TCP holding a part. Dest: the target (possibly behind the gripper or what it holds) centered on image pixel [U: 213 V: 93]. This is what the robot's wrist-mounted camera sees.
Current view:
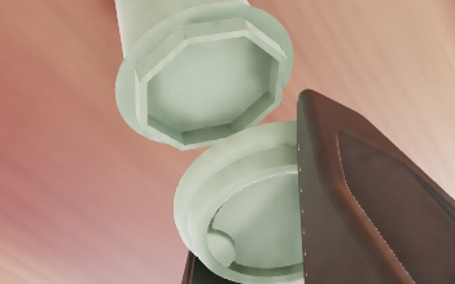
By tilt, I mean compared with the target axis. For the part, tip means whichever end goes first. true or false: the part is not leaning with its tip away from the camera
false

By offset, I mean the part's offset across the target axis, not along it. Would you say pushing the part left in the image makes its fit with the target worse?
No

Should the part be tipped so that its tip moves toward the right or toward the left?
Its tip should move toward the left.

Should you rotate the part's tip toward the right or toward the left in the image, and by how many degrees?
Toward the left, 8.5°

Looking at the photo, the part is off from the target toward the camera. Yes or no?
No

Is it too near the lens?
No
